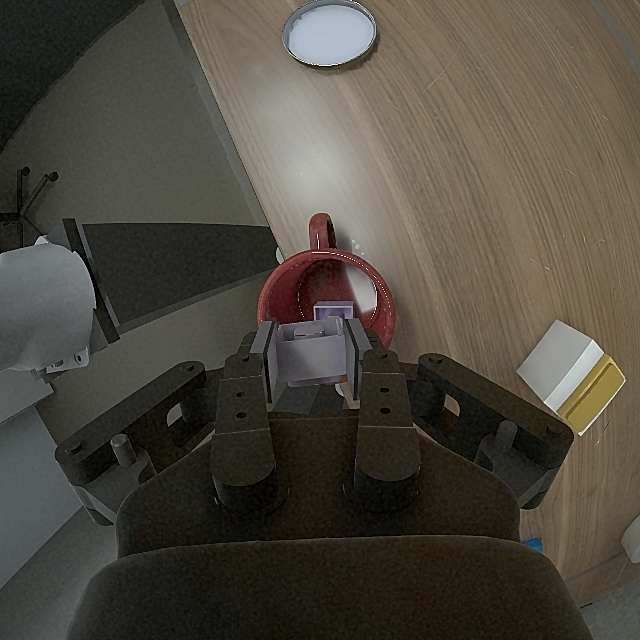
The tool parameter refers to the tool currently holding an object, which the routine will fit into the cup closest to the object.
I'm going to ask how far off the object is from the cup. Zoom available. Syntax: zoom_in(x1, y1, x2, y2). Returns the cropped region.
zoom_in(230, 240, 430, 440)
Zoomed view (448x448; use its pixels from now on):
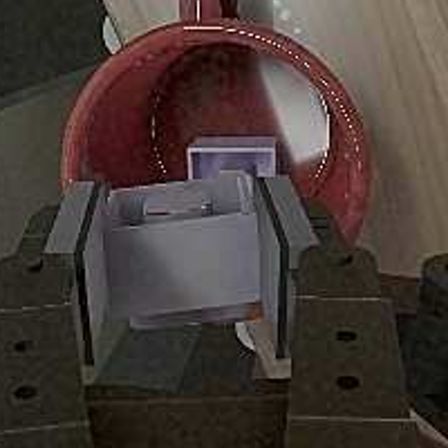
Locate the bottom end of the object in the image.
(181, 219)
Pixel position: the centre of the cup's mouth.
(210, 179)
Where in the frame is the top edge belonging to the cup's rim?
(211, 36)
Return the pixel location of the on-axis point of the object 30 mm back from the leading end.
(183, 264)
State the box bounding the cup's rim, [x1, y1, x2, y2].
[76, 38, 352, 308]
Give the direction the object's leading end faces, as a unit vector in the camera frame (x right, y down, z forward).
[-0.04, -0.25, 0.97]
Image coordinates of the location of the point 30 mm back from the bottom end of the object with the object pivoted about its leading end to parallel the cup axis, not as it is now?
(152, 263)
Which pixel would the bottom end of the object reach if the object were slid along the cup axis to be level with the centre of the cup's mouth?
(207, 180)
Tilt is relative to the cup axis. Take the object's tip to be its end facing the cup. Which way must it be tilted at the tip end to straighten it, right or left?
right
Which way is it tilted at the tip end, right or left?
left
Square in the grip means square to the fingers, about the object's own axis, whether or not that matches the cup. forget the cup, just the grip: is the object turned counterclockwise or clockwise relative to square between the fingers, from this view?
counterclockwise
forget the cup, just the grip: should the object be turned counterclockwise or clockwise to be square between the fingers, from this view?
clockwise
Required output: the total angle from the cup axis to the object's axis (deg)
11.9 deg
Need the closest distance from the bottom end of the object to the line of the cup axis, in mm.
1 mm
